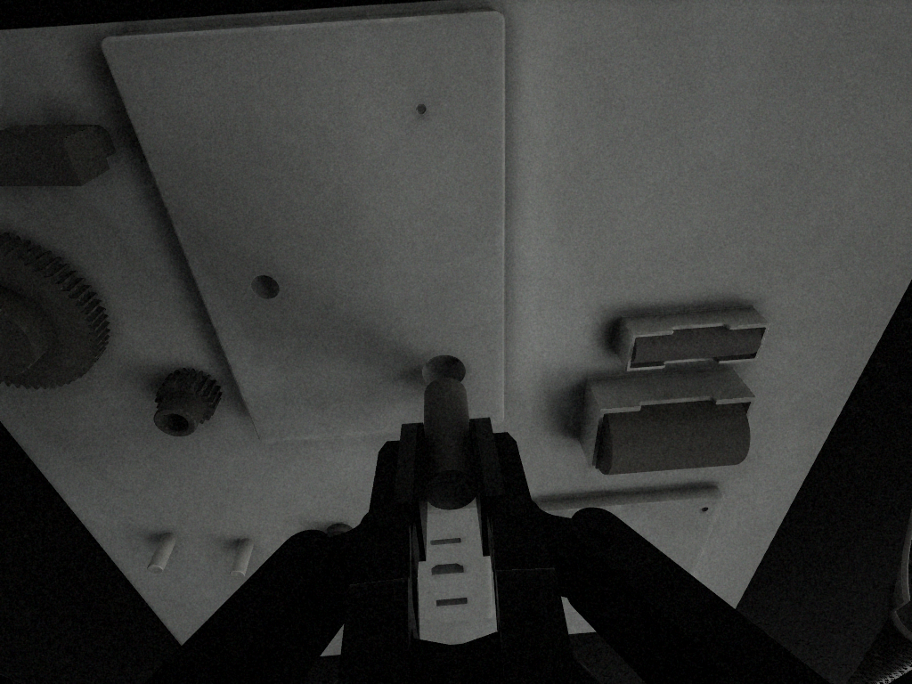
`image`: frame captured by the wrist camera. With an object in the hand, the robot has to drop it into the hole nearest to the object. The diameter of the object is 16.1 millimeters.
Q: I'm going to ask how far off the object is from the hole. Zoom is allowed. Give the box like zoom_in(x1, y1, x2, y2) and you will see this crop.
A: zoom_in(350, 280, 580, 510)
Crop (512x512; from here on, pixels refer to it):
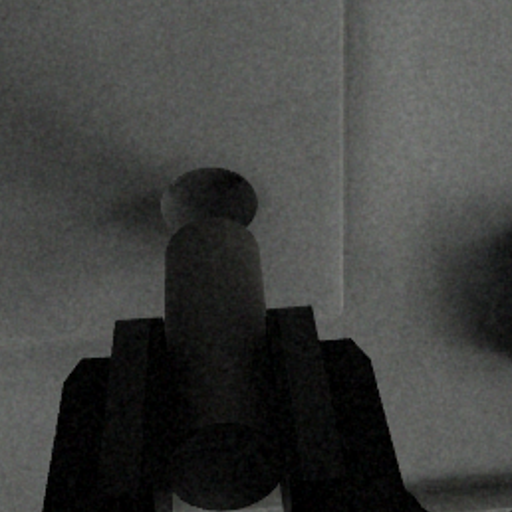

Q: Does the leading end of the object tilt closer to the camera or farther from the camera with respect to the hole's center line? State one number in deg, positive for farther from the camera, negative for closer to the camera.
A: 6.2

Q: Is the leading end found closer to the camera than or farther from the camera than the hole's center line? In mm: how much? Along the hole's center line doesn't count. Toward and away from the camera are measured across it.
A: farther, 1.8 mm

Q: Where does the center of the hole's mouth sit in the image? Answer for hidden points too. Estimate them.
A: (209, 206)

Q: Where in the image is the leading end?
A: (212, 255)

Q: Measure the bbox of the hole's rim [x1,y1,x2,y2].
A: [161, 168, 256, 241]

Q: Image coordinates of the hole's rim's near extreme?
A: (206, 168)

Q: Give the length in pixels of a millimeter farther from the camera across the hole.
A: 4.4

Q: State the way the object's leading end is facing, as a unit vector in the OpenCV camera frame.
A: [-0.05, -0.49, 0.87]

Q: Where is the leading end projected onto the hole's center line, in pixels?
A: (211, 247)

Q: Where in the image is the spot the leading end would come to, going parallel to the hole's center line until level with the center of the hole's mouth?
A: (210, 213)
